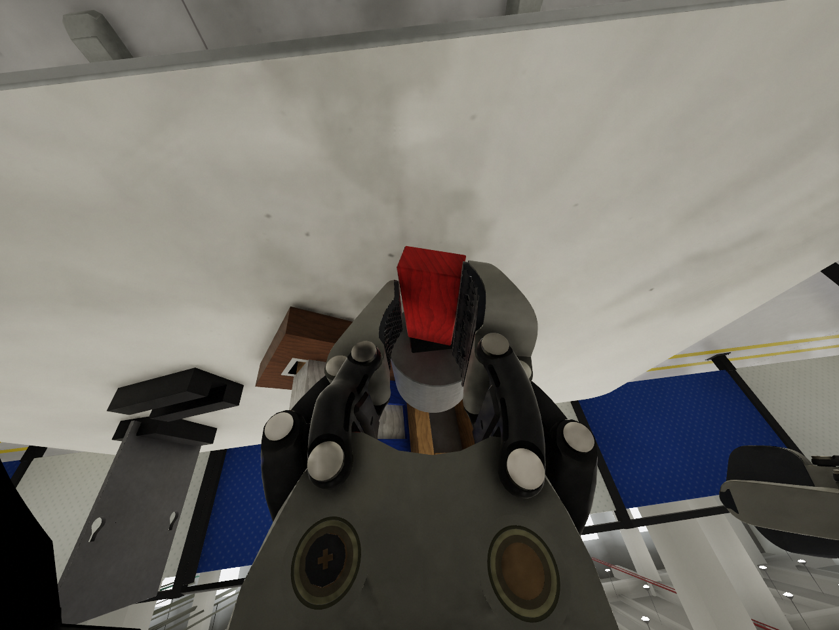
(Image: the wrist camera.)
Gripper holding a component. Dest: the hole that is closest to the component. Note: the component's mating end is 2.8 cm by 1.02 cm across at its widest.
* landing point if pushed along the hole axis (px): (429, 339)
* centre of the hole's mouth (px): (435, 339)
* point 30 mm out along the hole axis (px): (438, 313)
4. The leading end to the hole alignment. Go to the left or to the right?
right
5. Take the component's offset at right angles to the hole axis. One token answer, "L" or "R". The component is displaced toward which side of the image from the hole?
L
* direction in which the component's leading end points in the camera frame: [0.02, 0.56, 0.83]
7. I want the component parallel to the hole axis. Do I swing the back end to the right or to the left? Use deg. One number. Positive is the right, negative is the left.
1
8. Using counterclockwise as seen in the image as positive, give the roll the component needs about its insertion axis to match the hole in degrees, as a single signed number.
21
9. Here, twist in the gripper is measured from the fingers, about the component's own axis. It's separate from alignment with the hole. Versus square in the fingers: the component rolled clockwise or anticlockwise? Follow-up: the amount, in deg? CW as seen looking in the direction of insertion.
12 degrees clockwise
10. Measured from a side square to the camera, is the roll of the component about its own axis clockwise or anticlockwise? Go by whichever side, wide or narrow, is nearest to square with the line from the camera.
clockwise
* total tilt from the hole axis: 1 degree
